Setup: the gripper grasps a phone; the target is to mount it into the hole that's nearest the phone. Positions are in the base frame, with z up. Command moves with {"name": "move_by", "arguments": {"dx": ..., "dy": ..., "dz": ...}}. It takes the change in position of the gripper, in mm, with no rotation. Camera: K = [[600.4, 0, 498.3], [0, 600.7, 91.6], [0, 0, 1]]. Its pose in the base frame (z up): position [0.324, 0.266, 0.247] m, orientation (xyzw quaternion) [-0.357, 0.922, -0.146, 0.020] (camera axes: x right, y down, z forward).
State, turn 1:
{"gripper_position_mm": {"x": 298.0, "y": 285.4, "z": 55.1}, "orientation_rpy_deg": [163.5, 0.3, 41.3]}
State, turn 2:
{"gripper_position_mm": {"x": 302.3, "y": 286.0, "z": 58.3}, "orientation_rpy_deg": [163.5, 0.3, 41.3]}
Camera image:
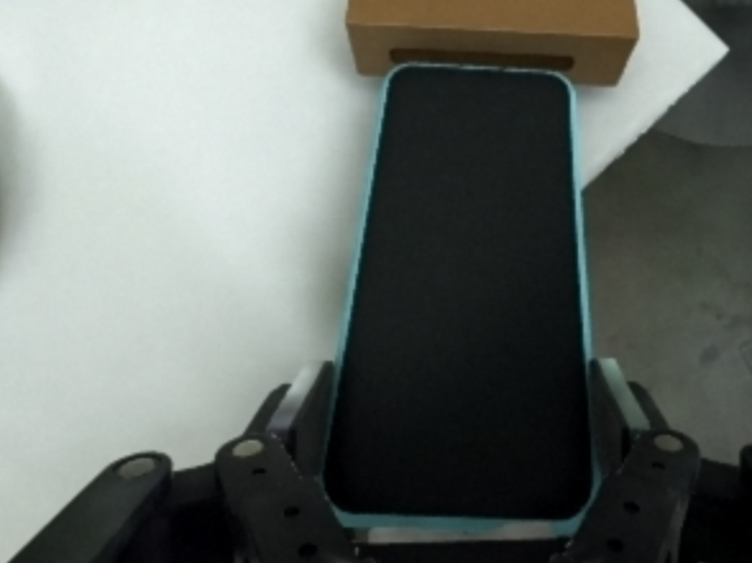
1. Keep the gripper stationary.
{"name": "move_by", "arguments": {"dx": 0.0, "dy": 0.0, "dz": 0.0}}
